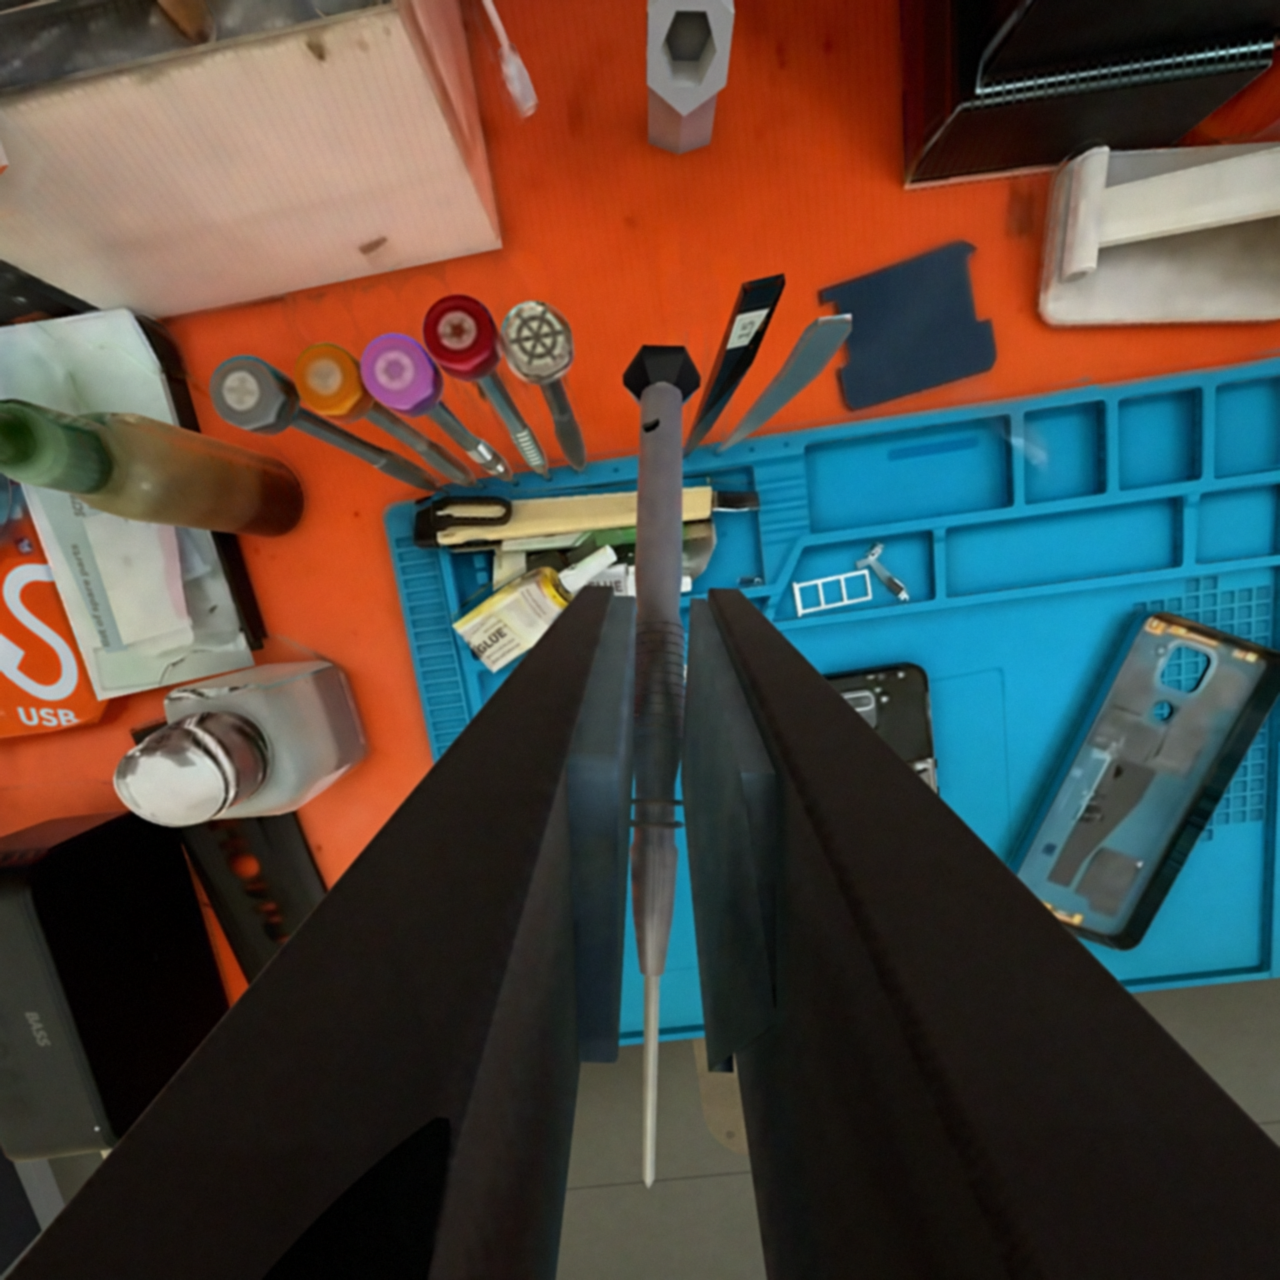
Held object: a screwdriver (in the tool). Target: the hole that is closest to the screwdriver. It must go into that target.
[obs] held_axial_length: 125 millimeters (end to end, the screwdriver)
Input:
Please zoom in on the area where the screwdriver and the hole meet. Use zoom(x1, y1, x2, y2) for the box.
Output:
zoom(260, 0, 1020, 760)
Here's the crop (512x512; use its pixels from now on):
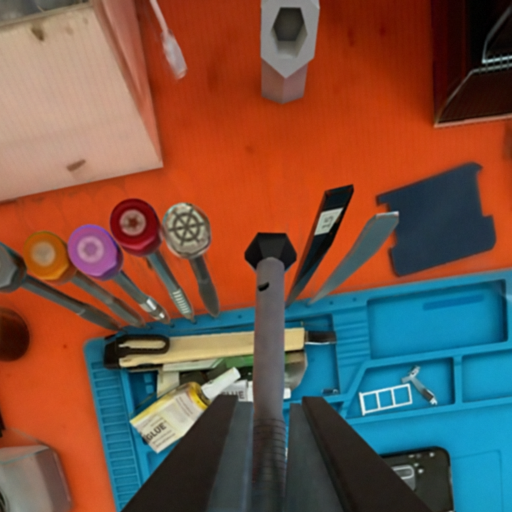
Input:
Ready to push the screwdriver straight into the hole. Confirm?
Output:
Not yet. Swing the screwdriver's rear end 4.8° towards the camera, pivoting on its leading end. Shift the screwdriver 6.9 mm right. Then slide it straight in.
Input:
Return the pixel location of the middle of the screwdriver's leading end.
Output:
[270, 250]
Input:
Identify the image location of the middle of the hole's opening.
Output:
[288, 34]
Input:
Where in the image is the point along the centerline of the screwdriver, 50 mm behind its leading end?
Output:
[268, 406]
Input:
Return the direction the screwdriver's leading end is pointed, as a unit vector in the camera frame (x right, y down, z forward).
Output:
[0.03, -0.95, 0.32]
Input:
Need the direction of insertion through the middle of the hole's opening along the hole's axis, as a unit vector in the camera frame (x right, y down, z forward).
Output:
[0.03, -0.92, 0.39]
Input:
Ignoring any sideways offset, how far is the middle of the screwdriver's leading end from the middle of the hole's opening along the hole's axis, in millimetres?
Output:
145.3 mm
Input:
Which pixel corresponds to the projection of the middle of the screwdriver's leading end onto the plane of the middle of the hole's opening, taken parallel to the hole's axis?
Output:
[273, 35]
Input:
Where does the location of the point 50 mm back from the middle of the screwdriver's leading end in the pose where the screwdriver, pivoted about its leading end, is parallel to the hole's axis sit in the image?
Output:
[268, 398]
